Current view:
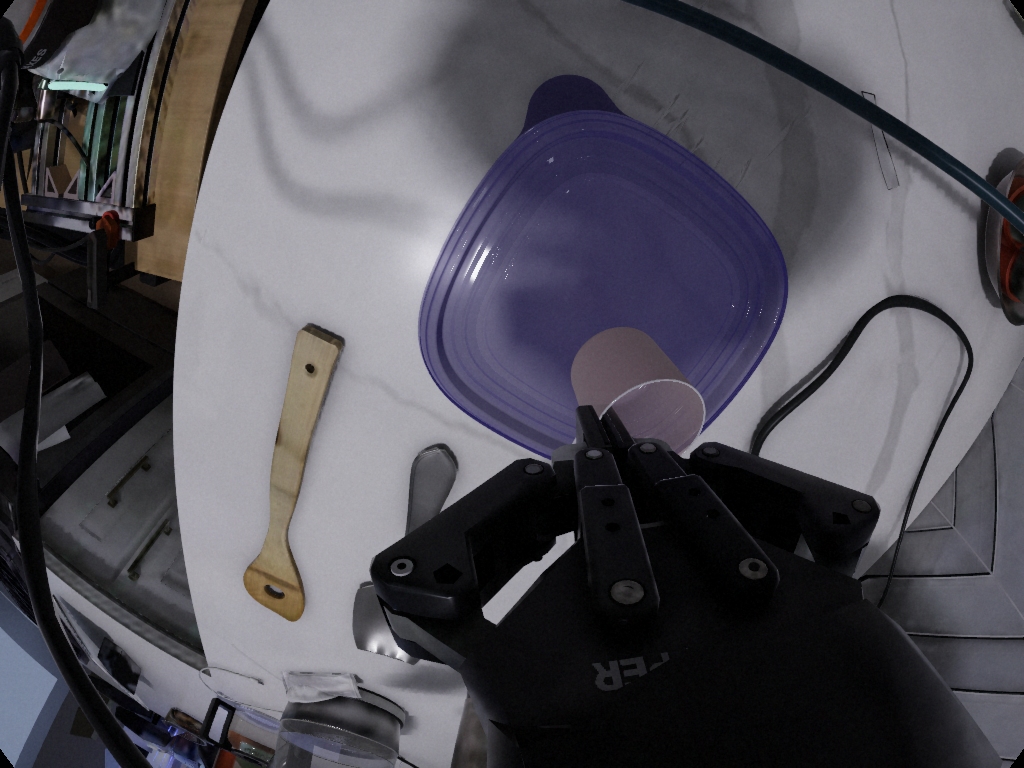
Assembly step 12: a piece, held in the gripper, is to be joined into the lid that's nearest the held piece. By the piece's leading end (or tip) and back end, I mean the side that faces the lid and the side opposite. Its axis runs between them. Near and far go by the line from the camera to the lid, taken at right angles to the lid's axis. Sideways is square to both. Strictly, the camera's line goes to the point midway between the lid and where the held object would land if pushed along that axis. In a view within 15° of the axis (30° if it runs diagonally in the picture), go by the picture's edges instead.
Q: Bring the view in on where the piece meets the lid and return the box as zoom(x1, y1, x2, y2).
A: zoom(250, 0, 870, 620)
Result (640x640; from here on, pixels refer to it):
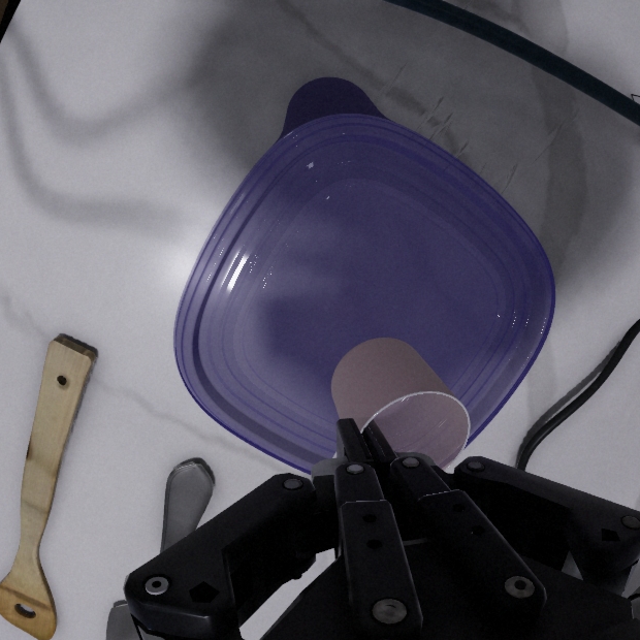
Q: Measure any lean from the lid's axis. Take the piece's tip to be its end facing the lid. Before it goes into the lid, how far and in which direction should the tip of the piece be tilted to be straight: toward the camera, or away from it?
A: 10° away from the camera
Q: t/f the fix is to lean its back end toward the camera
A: true
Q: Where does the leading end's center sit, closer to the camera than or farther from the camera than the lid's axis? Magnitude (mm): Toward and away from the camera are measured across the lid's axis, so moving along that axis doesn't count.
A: Farther, 17 mm
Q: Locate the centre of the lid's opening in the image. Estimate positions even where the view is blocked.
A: (380, 331)
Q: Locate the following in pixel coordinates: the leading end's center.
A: (376, 378)
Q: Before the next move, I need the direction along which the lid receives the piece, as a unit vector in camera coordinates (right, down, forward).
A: [0.01, -0.45, 0.89]
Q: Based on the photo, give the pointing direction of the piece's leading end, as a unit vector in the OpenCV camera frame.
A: [-0.11, -0.55, 0.83]
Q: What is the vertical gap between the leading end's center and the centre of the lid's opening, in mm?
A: 4 mm
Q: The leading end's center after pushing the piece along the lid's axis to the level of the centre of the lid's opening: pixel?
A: (374, 374)
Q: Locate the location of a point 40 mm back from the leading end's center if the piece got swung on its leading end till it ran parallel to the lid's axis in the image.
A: (397, 421)
